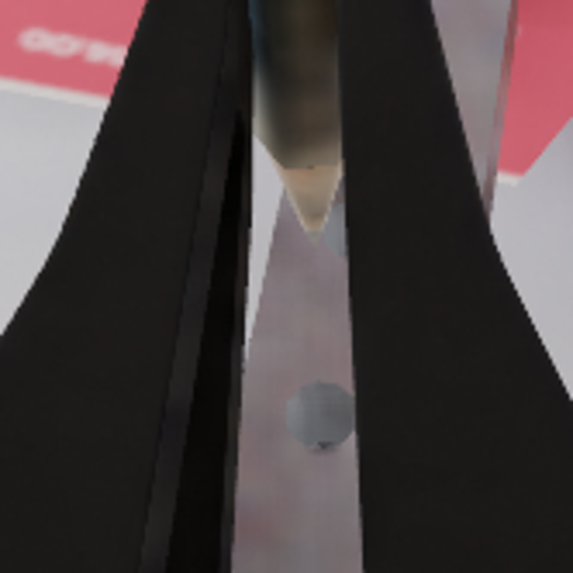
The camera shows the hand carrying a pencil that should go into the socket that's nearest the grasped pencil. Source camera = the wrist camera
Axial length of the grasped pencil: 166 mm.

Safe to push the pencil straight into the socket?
No. Tilt the pencil's tail end 4° towards the camera, pivoting on its leading end. Move the pencil 0.05 cm left and 0.55 cm towards the camera. Then slide it straight in.
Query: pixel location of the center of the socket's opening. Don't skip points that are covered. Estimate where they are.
(321, 414)
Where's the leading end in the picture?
(314, 249)
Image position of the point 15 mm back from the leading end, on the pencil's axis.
(308, 138)
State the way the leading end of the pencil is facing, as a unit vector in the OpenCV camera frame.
[0.06, 0.68, 0.73]
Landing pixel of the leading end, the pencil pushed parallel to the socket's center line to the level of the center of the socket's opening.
(323, 358)
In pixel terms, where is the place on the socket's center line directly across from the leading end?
(313, 308)
